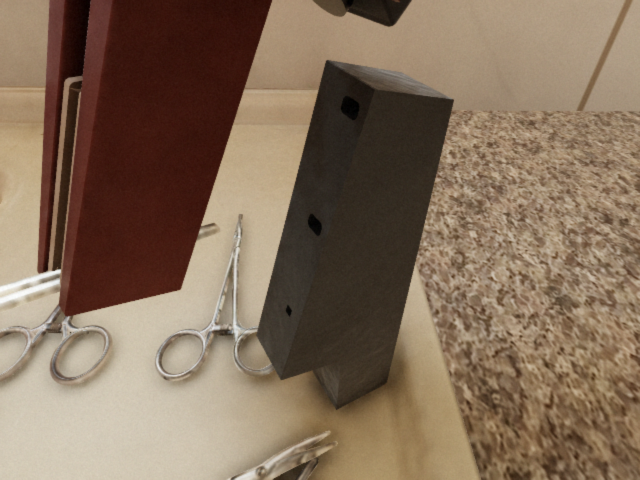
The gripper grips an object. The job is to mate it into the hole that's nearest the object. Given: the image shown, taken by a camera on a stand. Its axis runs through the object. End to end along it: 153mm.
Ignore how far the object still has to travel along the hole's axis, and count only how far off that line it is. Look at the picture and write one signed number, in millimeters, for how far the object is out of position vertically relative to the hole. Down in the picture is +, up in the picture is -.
-2 mm

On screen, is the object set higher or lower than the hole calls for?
higher

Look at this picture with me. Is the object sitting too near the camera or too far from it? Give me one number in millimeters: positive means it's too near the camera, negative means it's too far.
+1 mm

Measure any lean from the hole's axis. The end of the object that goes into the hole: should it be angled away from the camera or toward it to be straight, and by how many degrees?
Toward the camera, 8.3°

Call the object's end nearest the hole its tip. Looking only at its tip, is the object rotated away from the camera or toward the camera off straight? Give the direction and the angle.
Away from the camera, 8.3°

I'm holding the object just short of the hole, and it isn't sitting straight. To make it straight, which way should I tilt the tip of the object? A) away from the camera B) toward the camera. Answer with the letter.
B

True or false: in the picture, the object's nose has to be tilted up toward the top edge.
False

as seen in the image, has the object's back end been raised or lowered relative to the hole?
it's been lowered.

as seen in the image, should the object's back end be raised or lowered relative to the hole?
it should be raised.
